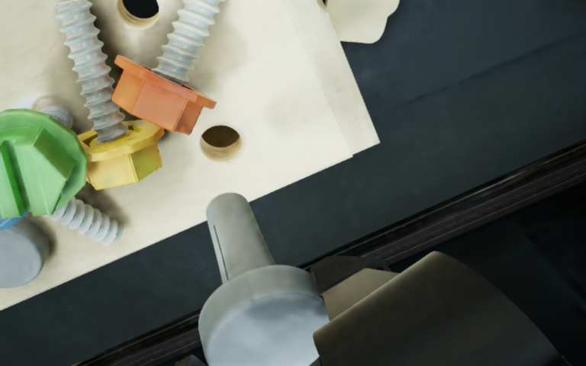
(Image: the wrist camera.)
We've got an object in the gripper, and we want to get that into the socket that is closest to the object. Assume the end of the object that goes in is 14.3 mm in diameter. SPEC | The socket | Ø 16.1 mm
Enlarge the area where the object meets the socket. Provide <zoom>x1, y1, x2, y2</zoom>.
<zoom>50, 96, 320, 366</zoom>
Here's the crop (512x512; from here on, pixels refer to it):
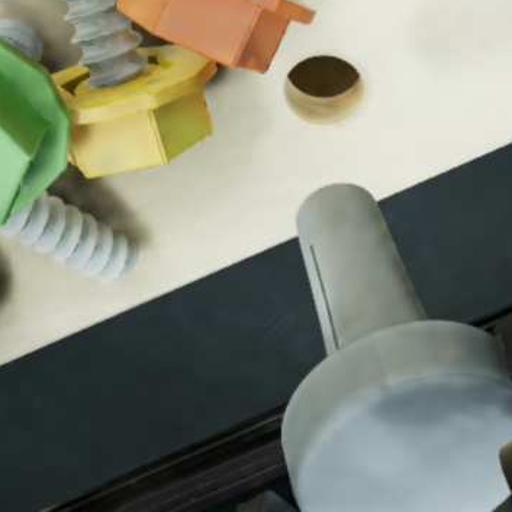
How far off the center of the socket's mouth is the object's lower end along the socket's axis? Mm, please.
42.1 mm
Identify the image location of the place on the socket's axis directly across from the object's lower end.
(326, 213)
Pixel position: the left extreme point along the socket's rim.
(283, 92)
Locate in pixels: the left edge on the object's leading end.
(295, 222)
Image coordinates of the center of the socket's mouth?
(324, 91)
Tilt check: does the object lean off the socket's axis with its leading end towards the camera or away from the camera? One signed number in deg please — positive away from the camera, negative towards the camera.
0
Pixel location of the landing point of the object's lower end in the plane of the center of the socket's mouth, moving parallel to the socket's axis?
(332, 93)
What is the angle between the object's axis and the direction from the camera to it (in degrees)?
38 degrees
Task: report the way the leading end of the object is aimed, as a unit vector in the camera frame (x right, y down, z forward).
[-0.29, -0.54, 0.79]
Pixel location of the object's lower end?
(336, 216)
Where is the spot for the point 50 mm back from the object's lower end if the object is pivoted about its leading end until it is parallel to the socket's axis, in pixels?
(345, 446)
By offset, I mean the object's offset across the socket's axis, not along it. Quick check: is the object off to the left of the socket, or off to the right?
It's off to the right.
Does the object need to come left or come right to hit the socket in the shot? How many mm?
Left, 1.6 mm
